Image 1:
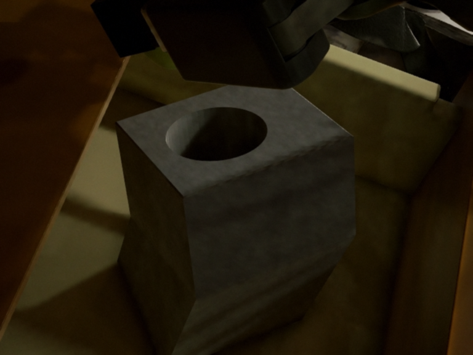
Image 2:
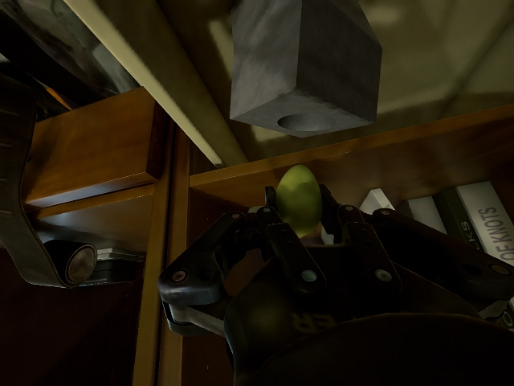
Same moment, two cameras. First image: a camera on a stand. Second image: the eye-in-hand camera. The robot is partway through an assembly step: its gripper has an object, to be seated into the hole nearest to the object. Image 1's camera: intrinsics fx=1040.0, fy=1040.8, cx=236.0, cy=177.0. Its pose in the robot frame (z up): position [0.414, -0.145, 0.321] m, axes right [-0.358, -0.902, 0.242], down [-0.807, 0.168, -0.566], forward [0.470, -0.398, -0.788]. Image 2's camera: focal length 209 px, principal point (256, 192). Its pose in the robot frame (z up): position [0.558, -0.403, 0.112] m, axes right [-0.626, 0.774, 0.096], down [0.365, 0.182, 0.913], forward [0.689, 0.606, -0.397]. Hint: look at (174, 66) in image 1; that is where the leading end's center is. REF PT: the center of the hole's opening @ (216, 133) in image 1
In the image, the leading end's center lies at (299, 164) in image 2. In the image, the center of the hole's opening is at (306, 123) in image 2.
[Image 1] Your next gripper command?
Move the object 13 mm right and 7 mm toward the camera. Then slide it straight in.

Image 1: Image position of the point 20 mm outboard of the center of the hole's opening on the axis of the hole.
(211, 87)

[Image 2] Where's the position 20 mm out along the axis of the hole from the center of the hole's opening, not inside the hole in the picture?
(303, 153)

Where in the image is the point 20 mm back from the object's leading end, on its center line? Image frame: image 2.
(298, 191)

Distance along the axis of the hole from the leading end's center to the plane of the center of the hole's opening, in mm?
26 mm

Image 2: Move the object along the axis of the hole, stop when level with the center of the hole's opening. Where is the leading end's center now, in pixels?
(302, 129)

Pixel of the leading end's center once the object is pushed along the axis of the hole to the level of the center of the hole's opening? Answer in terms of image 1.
(182, 127)
